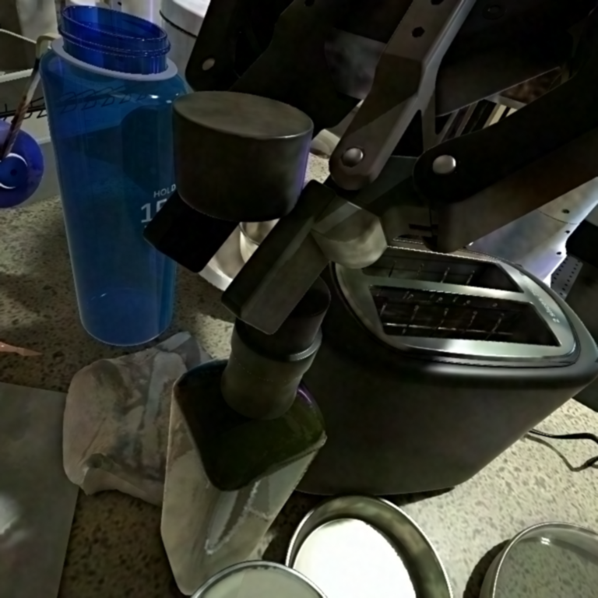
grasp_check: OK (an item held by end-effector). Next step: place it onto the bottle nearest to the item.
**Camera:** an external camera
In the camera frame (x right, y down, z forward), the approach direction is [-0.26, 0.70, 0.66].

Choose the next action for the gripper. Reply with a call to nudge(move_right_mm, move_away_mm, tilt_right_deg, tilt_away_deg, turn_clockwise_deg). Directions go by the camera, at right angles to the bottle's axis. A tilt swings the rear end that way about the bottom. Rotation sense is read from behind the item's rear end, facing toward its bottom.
nudge(20.8, 4.4, 6, -3, 0)
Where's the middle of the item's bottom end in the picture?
(239, 192)
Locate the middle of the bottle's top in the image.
(293, 287)
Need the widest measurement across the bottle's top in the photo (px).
80 px
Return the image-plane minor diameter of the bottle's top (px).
52 px
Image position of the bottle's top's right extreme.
(331, 297)
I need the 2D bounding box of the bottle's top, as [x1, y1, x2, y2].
[254, 261, 331, 316]
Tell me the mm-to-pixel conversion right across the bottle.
3.2
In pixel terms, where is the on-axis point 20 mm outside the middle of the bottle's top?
(311, 235)
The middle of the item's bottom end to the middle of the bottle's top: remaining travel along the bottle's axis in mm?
28.6 mm
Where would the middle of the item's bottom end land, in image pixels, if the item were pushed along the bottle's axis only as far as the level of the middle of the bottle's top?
(223, 278)
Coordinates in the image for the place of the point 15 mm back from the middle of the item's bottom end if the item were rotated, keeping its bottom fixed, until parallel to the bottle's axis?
(250, 132)
